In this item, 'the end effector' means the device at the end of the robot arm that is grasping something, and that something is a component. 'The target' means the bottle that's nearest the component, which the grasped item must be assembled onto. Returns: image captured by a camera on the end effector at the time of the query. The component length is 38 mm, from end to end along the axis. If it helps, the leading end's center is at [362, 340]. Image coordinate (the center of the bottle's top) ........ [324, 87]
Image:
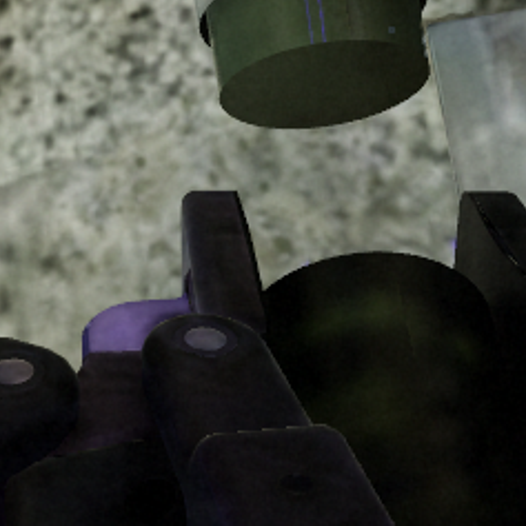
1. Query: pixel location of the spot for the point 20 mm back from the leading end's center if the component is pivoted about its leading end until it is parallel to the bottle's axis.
[389, 513]
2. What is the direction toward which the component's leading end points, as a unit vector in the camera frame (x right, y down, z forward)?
[0.00, -0.65, 0.76]
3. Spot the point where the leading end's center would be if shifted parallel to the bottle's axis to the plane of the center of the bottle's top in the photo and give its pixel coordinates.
[322, 88]
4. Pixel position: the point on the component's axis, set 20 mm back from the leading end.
[389, 483]
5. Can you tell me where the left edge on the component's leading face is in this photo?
[236, 358]
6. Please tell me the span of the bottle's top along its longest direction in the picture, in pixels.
215 px
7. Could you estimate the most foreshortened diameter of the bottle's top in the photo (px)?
85 px
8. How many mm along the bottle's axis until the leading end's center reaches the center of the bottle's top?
33 mm
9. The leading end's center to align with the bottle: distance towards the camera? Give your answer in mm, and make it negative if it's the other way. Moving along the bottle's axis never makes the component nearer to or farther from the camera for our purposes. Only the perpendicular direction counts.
0
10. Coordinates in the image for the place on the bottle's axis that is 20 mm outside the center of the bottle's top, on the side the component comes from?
[347, 234]
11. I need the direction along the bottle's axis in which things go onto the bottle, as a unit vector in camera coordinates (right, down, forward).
[-0.08, -0.92, 0.39]
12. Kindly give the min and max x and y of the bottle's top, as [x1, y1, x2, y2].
[219, 39, 431, 129]
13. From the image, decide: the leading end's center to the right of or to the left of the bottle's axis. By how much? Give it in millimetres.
0 mm
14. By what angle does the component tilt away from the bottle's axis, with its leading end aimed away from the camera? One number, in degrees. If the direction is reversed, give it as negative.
+27
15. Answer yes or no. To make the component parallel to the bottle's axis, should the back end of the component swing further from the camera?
yes
